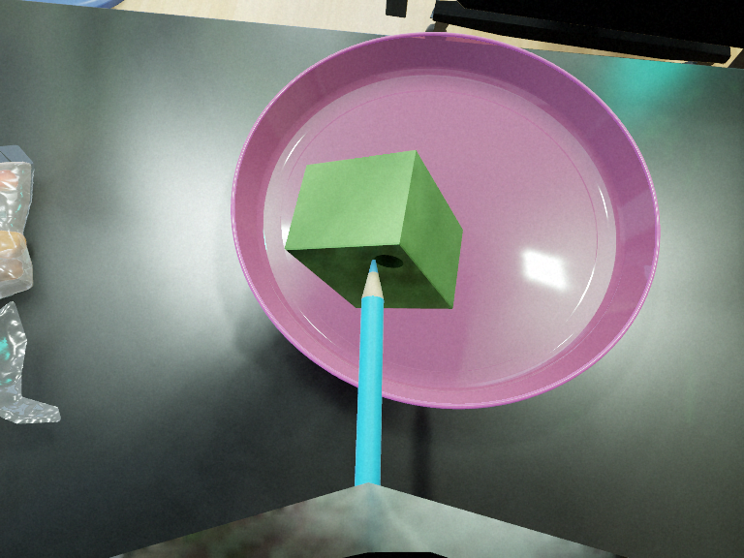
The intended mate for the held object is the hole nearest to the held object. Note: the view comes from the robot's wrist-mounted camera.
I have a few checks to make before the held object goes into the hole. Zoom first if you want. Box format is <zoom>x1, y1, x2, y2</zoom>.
<zoom>310, 190, 450, 330</zoom>
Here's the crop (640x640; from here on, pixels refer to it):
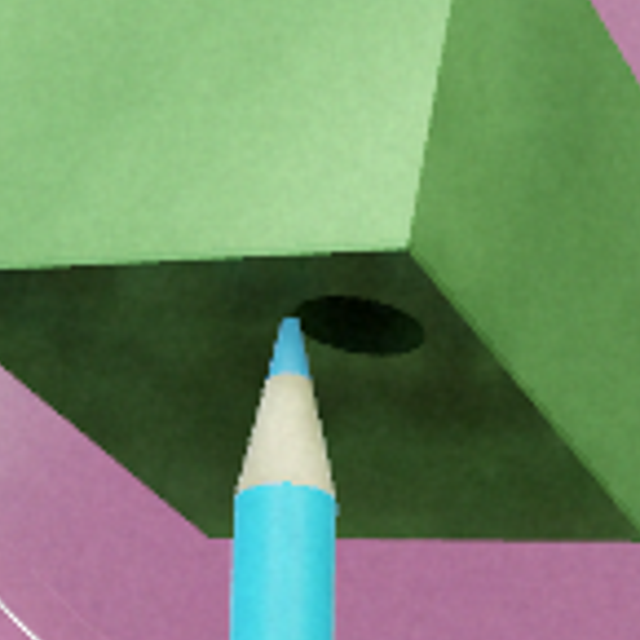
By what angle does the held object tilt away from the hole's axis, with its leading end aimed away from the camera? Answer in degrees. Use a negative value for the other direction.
1
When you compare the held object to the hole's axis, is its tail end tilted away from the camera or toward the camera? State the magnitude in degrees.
Toward, 1 deg
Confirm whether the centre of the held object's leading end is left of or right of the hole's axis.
Left
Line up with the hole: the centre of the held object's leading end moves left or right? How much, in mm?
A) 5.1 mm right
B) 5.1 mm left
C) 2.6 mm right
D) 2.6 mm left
A
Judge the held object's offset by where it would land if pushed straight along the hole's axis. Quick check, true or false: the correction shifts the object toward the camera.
False
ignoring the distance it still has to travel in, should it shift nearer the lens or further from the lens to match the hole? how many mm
further from the lens, 4.1 mm
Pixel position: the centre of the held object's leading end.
(290, 317)
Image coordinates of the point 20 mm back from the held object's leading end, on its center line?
(283, 575)
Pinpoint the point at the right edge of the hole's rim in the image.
(425, 339)
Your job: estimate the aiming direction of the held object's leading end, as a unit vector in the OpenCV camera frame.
[0.03, -0.92, 0.40]
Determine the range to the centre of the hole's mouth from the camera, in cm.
18.4 cm
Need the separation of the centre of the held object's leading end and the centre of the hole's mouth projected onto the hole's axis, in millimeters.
2.1 mm
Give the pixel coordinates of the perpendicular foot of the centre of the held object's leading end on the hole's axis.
(354, 352)
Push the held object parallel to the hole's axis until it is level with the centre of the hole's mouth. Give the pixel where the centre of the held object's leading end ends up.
(295, 291)
